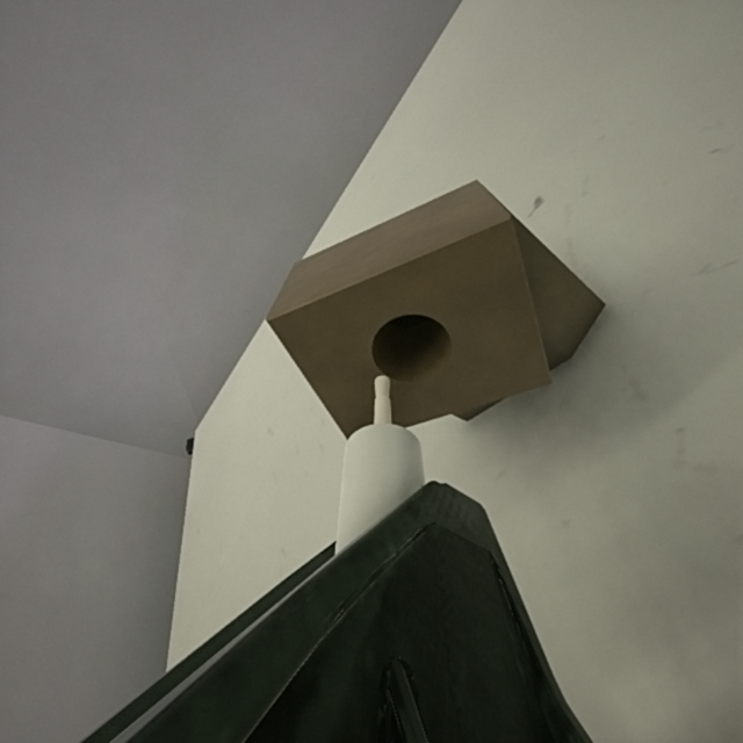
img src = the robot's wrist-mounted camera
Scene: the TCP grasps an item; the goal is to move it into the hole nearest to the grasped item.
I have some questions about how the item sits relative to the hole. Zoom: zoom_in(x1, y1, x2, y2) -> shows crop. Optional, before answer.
zoom_in(260, 270, 560, 570)
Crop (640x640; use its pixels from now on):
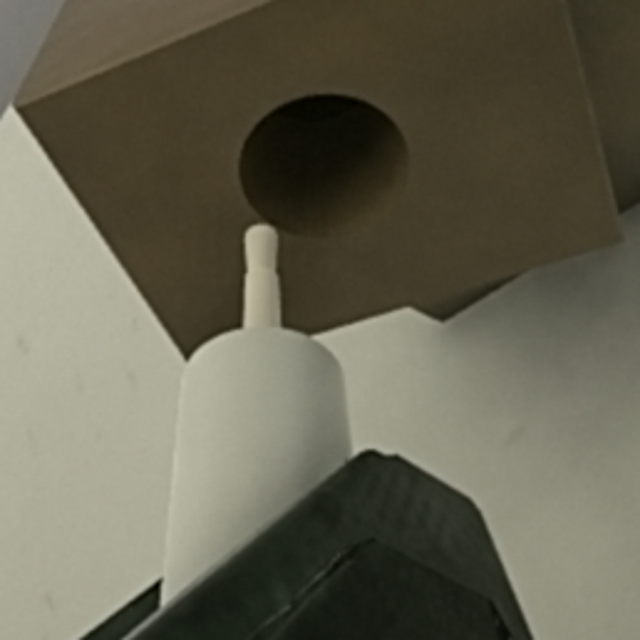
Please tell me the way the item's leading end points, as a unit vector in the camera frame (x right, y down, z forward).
[0.01, -0.57, 0.82]
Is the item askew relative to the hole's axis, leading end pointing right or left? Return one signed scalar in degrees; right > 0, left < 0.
-1.0
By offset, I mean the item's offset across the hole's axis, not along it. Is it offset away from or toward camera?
Away
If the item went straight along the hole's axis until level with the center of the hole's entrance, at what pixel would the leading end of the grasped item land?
(261, 221)
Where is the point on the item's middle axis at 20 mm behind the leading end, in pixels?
(262, 351)
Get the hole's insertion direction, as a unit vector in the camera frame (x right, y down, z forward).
[0.03, -0.58, 0.81]
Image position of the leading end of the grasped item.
(261, 232)
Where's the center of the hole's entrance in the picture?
(323, 170)
